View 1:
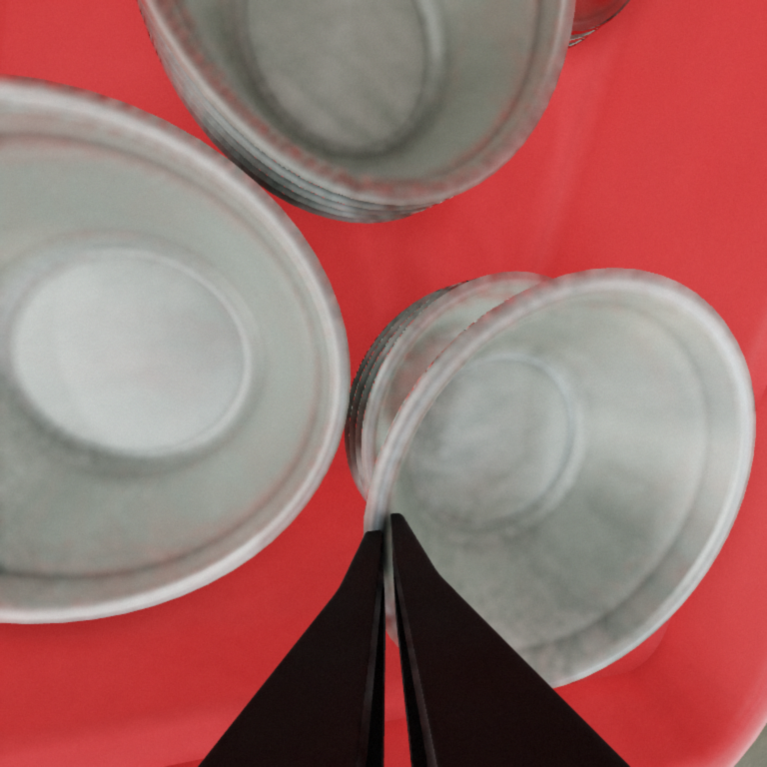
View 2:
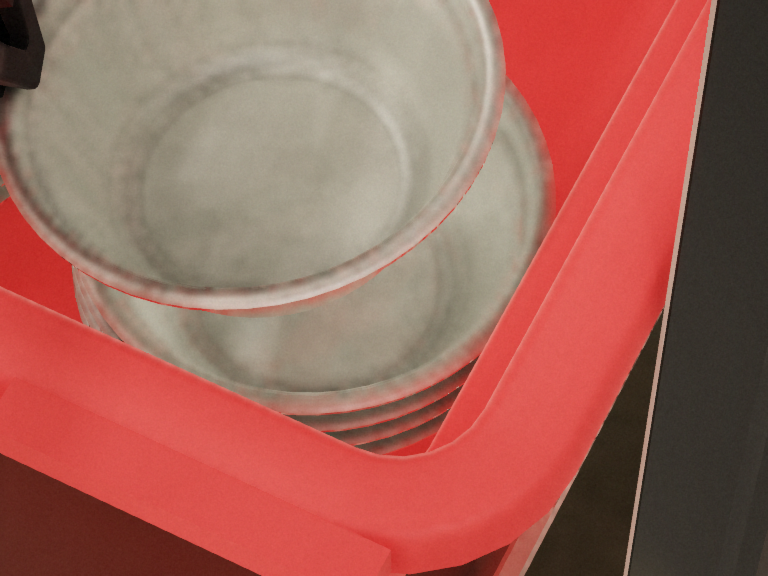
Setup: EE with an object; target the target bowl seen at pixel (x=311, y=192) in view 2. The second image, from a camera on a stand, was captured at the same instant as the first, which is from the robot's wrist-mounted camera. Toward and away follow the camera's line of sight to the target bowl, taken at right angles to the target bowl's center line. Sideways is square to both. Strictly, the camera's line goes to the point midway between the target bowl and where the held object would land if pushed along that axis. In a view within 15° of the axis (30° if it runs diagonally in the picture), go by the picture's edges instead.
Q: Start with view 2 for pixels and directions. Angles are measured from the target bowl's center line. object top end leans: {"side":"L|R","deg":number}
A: {"side":"L","deg":5}

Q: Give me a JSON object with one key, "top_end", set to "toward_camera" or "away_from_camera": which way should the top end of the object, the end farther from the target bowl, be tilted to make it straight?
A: {"top_end": "toward_camera"}

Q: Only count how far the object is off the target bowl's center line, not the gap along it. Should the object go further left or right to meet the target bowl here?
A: right

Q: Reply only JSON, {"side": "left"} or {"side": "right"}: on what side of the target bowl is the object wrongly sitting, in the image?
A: {"side": "left"}
